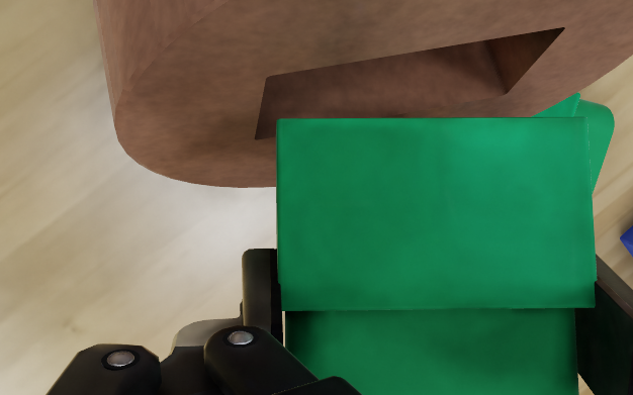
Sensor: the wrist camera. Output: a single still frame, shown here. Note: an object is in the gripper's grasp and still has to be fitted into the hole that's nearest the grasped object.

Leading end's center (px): (418, 129)
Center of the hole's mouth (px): (401, 86)
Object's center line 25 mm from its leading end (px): (421, 243)
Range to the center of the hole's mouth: 17.1 cm
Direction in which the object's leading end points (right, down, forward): [-0.01, -0.99, 0.12]
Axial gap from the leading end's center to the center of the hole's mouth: 11 mm
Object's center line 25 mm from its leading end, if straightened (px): (452, 236)
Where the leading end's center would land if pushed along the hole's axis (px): (404, 85)
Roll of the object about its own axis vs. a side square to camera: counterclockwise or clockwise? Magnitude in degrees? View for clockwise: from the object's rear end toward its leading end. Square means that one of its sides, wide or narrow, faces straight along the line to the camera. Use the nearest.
11.4° clockwise
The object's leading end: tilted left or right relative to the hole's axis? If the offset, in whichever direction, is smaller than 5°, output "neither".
Right
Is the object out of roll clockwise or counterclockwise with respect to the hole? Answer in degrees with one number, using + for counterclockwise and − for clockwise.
6.9
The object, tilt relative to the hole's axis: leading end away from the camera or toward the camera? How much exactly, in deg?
9.3° toward
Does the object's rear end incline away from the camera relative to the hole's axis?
Yes
